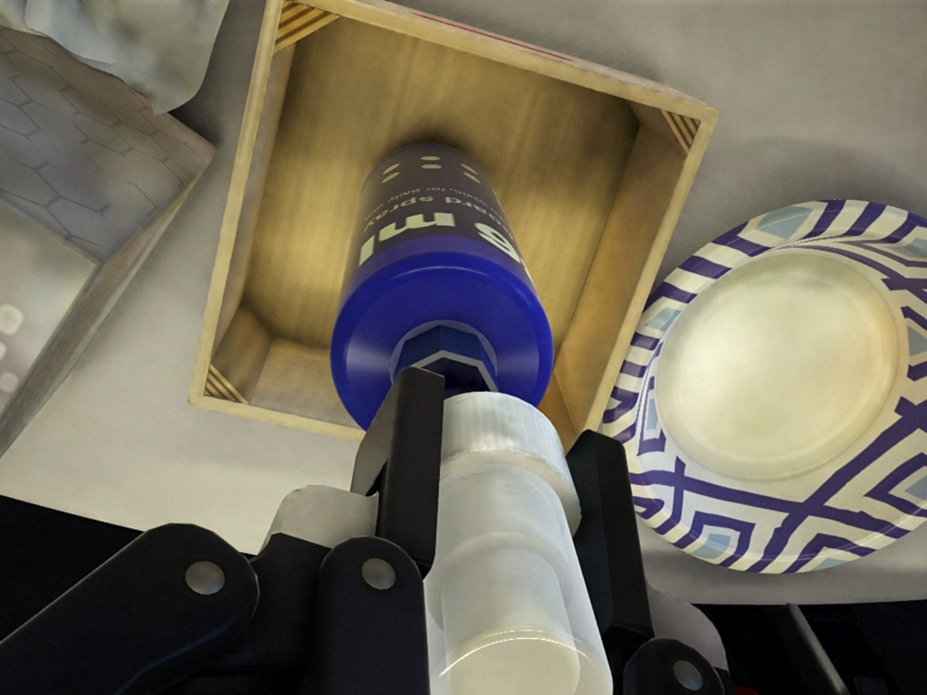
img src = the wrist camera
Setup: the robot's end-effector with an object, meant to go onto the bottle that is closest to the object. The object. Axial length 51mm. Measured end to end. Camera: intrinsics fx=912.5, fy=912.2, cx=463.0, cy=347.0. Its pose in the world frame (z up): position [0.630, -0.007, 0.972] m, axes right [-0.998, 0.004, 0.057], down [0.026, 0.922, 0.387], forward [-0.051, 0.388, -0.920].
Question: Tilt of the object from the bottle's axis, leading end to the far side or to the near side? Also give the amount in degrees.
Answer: Near side, 1°
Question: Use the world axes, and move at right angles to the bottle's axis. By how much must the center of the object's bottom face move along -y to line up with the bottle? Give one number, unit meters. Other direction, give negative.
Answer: -0.0070
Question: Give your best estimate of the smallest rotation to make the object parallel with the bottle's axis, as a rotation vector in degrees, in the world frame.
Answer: [1, 1, 0]
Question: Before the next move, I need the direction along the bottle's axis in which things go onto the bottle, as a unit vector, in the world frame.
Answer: [0.00, 0.00, -1.00]
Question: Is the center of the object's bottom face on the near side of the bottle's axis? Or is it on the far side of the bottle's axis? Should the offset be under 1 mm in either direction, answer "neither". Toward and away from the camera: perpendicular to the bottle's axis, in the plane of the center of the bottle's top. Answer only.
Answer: Near side
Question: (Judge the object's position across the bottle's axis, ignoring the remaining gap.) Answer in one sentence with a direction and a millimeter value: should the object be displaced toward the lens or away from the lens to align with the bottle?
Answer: It should be displaced 6.6 mm away from the lens.
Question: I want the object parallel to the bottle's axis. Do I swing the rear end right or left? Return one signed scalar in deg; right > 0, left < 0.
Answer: -1
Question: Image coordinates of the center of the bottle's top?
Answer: (446, 399)
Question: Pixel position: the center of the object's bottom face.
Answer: (479, 467)
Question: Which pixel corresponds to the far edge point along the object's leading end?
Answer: (486, 537)
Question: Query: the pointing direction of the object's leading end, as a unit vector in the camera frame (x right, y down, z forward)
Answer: [-0.07, -0.40, 0.91]
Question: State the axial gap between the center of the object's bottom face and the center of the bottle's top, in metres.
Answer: 0.0395 m
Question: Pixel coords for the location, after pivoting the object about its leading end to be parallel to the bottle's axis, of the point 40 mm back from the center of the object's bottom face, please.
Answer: (503, 632)
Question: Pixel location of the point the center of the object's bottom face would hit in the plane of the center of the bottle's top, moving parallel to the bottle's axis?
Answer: (465, 368)
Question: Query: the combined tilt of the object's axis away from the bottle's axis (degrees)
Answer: 1°
